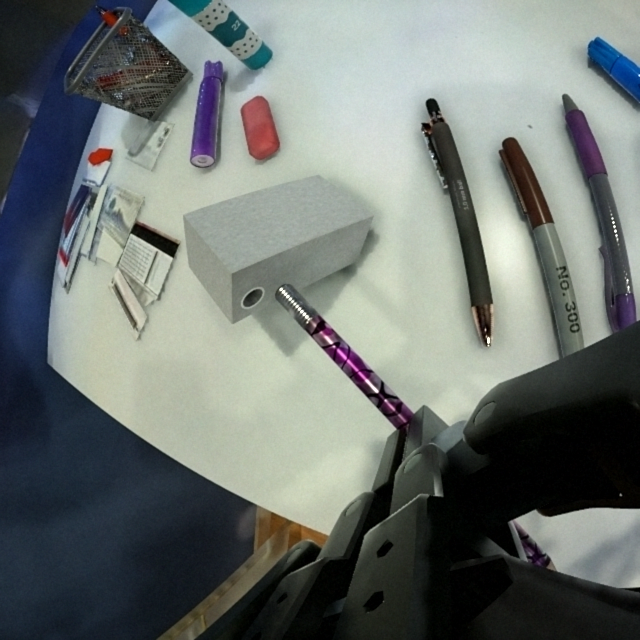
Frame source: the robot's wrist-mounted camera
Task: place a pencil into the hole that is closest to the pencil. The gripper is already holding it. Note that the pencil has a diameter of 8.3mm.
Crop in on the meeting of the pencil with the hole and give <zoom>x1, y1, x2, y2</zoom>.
<zoom>200, 210, 340, 350</zoom>
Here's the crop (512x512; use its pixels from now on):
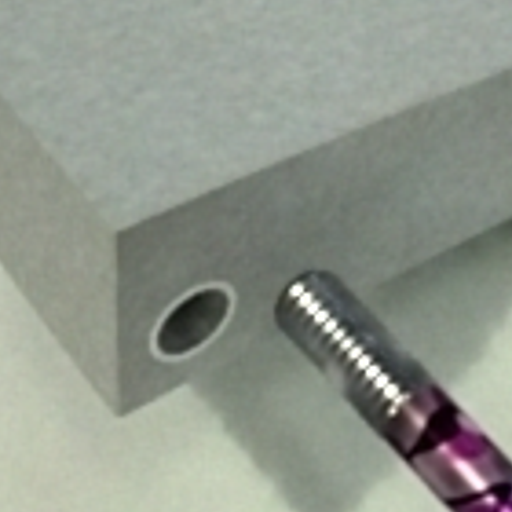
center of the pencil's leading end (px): (301, 294)
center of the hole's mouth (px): (193, 322)
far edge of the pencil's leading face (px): (312, 308)
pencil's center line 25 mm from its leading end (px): (453, 458)
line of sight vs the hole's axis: 59°
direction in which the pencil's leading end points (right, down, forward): [-0.64, -0.68, 0.35]
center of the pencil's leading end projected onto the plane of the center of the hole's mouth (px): (256, 246)
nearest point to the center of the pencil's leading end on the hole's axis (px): (235, 371)
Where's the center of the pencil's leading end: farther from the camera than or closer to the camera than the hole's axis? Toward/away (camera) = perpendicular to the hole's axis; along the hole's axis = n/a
closer
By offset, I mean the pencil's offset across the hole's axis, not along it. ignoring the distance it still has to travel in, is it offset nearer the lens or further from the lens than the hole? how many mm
nearer the lens, 3 mm
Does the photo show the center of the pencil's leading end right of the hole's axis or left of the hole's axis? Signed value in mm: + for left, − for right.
-11
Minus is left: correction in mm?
-11 mm
